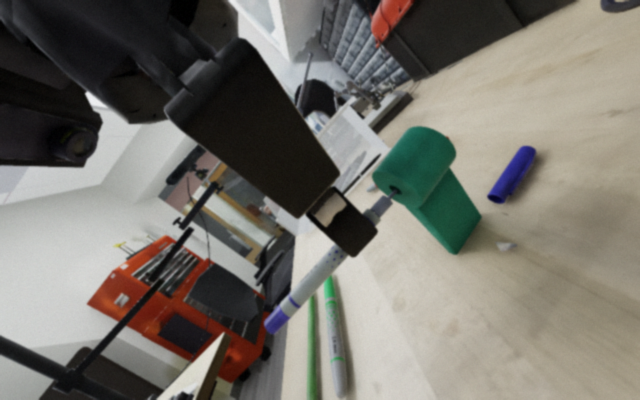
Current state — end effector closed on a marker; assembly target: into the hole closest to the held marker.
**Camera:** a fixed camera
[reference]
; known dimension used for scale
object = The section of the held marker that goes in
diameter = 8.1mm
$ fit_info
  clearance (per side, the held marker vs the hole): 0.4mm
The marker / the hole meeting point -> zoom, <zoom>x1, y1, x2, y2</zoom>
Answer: <zoom>350, 150, 450, 250</zoom>
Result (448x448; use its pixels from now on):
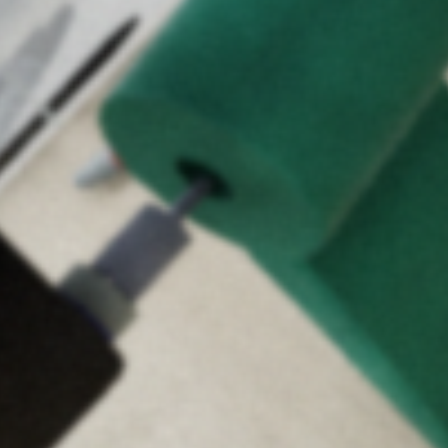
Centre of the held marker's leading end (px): [209, 178]
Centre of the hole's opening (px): [203, 179]
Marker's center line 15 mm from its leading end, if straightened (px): [145, 262]
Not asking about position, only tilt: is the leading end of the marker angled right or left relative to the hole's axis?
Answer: Right
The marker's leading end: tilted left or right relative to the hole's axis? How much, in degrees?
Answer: 5° right
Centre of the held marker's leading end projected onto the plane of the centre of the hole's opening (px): [209, 178]
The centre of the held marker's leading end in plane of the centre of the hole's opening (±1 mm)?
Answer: Yes
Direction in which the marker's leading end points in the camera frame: [0.68, -0.73, 0.04]
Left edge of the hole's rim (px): [175, 161]
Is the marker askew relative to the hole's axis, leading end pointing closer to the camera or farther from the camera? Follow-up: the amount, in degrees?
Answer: 5° closer
